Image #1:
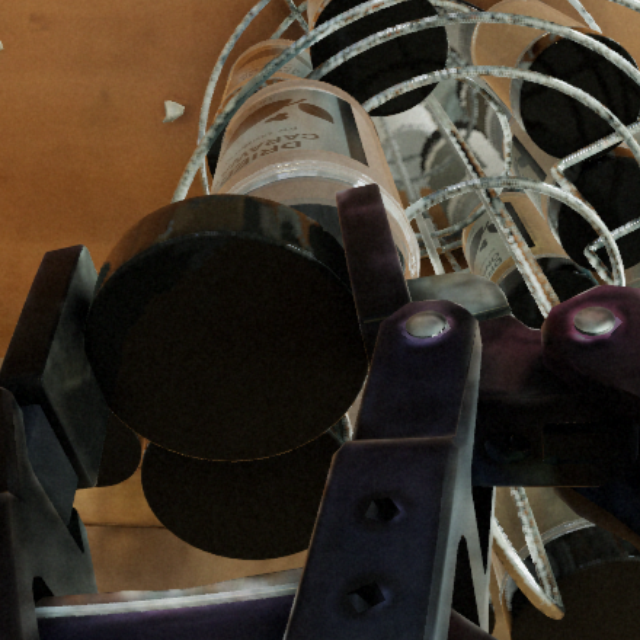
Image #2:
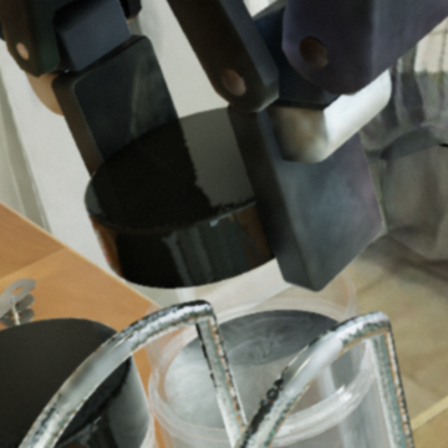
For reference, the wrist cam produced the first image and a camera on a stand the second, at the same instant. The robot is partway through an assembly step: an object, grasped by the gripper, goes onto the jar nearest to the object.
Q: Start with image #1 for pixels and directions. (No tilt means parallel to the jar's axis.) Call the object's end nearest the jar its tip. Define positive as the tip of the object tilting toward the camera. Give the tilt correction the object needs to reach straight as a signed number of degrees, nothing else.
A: -5

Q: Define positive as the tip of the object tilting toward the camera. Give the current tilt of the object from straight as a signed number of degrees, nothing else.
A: 5

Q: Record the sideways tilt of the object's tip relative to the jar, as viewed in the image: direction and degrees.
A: Left, 3°

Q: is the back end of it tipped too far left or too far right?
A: right

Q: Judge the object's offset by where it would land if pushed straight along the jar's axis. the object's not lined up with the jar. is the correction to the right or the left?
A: to the right

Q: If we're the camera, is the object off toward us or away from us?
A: toward us

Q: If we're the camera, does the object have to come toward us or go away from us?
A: away from us
